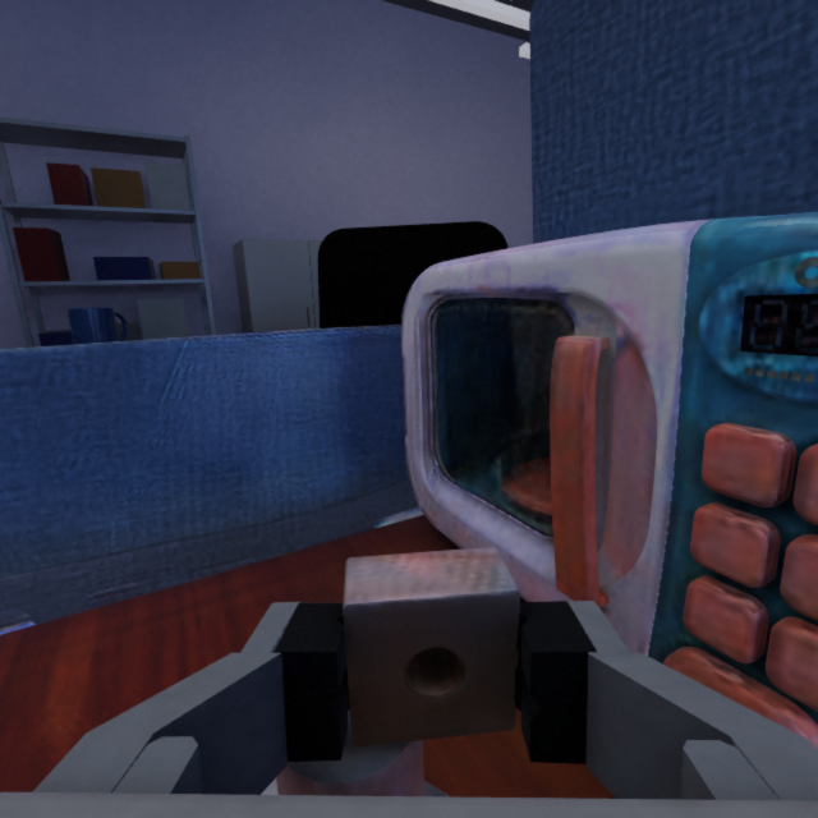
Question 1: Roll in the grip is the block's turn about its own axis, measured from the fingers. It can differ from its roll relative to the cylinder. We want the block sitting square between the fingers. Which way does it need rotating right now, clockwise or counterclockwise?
It needs rotating clockwise, by 7°.

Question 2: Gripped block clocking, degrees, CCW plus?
+7°

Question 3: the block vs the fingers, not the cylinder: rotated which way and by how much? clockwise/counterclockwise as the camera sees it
counterclockwise, 7°

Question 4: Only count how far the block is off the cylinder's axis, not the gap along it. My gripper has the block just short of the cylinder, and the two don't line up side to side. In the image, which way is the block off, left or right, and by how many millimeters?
Right, 16.0 mm

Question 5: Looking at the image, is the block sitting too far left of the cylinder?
No

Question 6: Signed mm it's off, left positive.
-16.0 mm

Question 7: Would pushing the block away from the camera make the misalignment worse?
No
